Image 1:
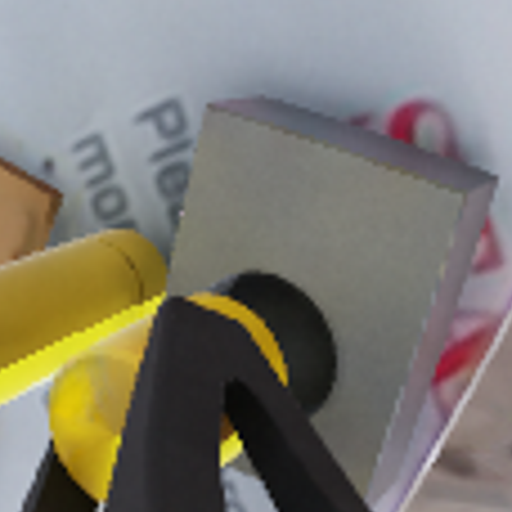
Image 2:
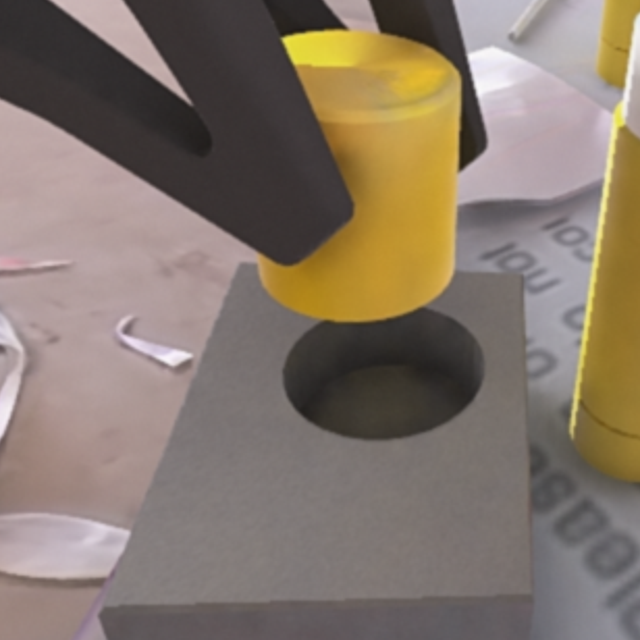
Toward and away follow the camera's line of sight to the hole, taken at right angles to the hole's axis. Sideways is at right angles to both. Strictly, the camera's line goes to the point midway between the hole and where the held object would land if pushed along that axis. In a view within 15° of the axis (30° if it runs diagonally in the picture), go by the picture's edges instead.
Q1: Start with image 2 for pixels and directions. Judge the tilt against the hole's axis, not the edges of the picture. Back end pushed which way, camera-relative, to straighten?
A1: Toward the camera.
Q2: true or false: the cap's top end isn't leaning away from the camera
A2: false
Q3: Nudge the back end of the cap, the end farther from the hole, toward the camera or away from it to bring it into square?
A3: Toward the camera
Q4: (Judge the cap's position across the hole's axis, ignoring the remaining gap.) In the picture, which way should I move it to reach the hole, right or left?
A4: right
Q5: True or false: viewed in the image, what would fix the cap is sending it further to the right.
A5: True
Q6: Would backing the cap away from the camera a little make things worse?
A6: No
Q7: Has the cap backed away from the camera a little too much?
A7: No
